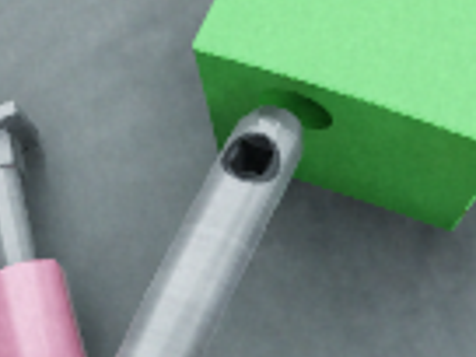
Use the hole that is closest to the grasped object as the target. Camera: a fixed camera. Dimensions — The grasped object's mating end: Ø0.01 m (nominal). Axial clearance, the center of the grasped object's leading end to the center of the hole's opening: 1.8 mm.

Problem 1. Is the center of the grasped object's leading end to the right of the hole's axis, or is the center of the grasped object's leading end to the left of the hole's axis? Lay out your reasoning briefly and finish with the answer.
Leading end at [280, 120], hole at [295, 109]
Gap along the axis ≈ 1.8 mm
Pushed straight in, it lands at [284, 109]
Its miss has a component of 9.6 px to the left
Scale that way ≈ 7.13 px/mm
Offset = 9.6 / 7.13 = 1.3 mm
Answer: Left

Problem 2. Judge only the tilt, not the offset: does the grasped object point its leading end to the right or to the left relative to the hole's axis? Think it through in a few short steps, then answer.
Leading end at [280, 120]
30 mm back along its center line: [183, 305]
If it were straight, that would be at [202, 319]
The difference has a component of 21.4 px to the left
At about 7.71 px/mm, that's 21.4 / 7.71 = 2.8 mm
Its back end leans asin(2.8 / 30) = 5° that way, so its leading end points to the right
Answer: Right

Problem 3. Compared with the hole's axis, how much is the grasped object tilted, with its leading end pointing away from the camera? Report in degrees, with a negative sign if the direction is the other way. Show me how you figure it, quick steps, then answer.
If it were straight, the grasped object would be seen about 67° from end-on
It's seen about 60° from end-on
Its back end leans 67 - 60 = 7° nearer to the camera, so its leading end points further from the camera
Answer: 7

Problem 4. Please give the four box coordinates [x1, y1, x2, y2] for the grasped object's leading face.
[254, 101, 306, 138]

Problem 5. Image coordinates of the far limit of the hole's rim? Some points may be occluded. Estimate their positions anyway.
[288, 123]

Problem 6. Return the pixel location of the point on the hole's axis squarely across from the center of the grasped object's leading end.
[290, 120]
